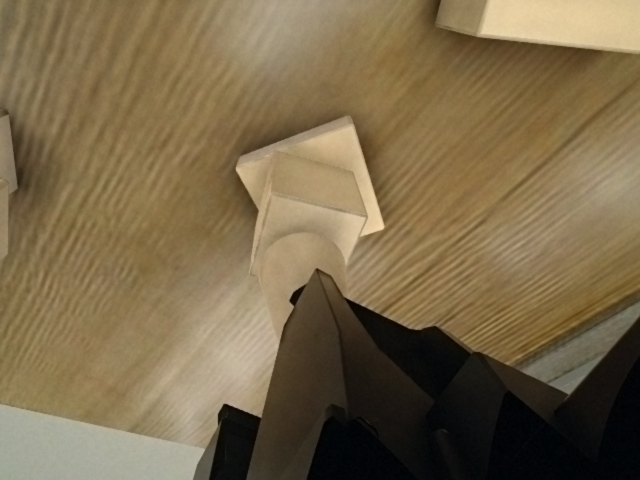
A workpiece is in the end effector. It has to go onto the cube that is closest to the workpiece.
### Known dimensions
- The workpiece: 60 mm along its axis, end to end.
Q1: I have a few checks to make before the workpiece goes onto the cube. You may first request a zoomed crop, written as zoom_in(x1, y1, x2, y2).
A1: zoom_in(200, 110, 420, 330)
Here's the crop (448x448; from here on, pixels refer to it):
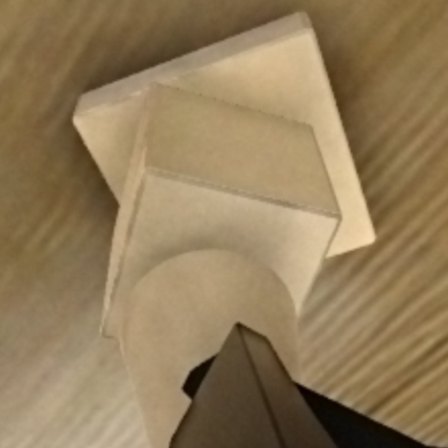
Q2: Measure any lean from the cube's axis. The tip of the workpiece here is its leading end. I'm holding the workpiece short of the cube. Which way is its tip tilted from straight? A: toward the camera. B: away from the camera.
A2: B
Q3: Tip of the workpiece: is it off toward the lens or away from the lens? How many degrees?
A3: Away from the lens, 12°
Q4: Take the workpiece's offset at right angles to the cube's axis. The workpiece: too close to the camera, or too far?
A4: Too far
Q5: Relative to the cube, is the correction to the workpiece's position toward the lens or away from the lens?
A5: Toward the lens
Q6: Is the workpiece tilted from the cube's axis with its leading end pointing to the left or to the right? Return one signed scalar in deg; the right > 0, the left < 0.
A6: -4
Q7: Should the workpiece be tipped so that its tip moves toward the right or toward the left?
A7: Its tip should move toward the right.
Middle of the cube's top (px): x=216, y=280
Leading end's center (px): x=209, y=328
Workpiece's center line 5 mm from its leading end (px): x=212, y=347
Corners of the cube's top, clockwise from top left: x=141, y=167, x=348, y=215, x=276, y=369, x=97, y=338
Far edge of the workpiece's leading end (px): x=214, y=401
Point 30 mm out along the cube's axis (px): x=228, y=443
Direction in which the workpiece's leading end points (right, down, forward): [-0.14, -0.42, 0.90]
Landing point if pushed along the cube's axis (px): x=206, y=286
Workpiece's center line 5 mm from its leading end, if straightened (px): x=210, y=354
